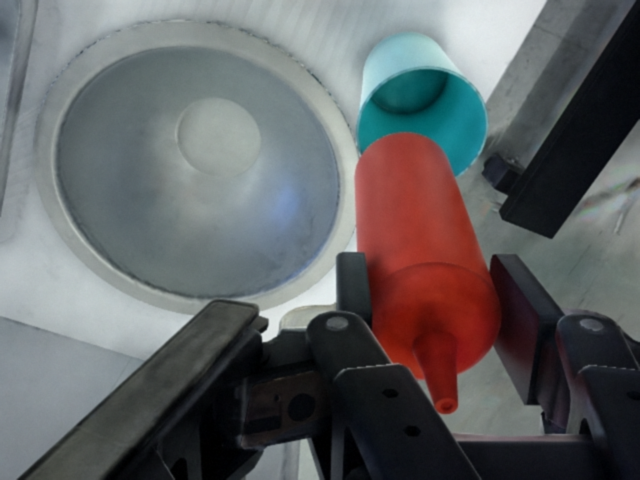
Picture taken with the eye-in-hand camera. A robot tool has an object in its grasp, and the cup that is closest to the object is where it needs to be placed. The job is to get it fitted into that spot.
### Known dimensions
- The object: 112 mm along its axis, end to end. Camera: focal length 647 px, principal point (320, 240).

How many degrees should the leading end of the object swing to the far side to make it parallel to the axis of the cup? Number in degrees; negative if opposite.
-0.9

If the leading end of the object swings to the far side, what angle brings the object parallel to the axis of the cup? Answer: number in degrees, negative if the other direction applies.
-0.9

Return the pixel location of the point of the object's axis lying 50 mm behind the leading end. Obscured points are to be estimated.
(416, 249)

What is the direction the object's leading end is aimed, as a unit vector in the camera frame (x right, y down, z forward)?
[0.03, -0.52, 0.85]

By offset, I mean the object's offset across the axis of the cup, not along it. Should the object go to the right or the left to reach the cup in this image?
The right

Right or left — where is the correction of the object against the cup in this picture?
Right

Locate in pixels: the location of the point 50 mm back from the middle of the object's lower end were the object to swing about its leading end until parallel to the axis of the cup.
(416, 251)

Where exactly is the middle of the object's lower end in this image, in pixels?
(402, 175)

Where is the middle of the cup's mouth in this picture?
(422, 131)

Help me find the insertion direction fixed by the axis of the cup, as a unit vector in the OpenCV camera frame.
[0.02, -0.53, 0.85]

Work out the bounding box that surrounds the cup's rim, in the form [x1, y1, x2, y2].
[358, 69, 485, 187]

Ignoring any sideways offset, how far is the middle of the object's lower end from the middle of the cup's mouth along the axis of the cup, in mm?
15.9 mm

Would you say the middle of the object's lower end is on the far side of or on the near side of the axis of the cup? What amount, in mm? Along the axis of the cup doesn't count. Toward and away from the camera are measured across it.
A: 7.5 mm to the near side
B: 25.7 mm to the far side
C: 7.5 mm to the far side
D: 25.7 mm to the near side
C

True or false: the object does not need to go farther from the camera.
True

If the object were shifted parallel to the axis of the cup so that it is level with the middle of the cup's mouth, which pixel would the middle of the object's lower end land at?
(398, 156)
